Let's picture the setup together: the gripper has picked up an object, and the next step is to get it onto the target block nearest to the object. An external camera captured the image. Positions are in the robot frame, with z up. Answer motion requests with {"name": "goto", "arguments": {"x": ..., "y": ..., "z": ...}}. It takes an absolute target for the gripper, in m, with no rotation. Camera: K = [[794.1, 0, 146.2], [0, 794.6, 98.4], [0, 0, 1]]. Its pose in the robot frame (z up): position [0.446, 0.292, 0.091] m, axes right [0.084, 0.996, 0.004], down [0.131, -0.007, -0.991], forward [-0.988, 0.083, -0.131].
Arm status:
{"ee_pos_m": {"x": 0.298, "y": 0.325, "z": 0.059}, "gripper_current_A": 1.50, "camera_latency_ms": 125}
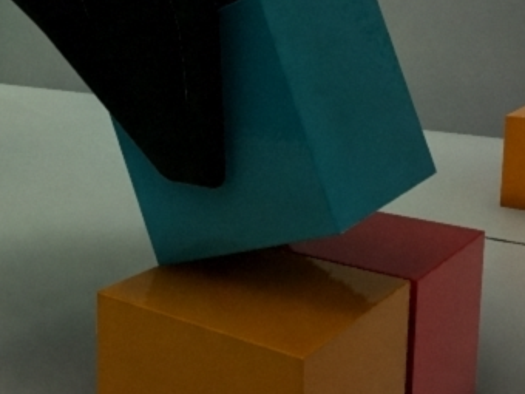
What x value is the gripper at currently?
0.298 m

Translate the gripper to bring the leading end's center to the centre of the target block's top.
{"name": "goto", "arguments": {"x": 0.309, "y": 0.314, "z": 0.051}}
